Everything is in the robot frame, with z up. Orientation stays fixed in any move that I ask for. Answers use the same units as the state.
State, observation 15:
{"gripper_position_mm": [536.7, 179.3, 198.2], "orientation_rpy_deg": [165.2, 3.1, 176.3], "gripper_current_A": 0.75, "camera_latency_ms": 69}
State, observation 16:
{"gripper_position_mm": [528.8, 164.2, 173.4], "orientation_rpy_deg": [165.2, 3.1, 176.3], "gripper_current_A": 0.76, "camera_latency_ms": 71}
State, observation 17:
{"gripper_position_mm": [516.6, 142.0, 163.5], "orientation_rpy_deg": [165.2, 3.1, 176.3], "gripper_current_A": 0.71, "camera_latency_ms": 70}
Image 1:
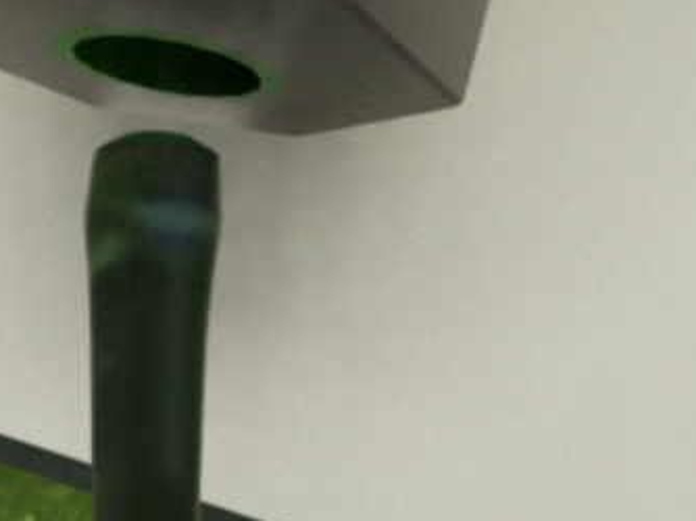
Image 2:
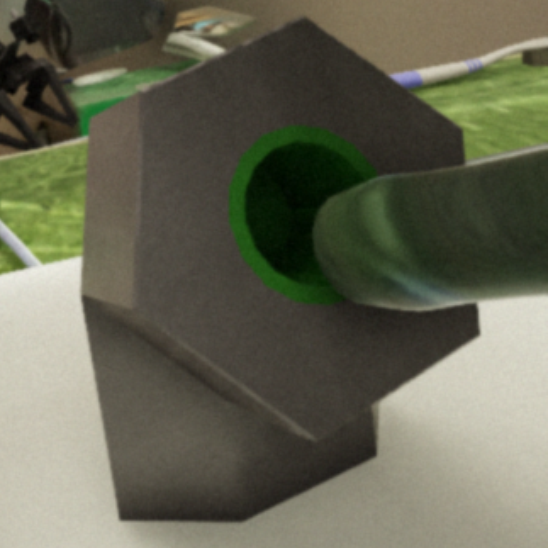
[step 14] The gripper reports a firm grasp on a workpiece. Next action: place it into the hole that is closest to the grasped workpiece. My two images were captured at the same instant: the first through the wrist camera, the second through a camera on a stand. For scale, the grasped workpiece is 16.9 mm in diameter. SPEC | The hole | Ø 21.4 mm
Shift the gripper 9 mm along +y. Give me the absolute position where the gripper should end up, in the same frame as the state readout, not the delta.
[516.6, 151.0, 163.5]
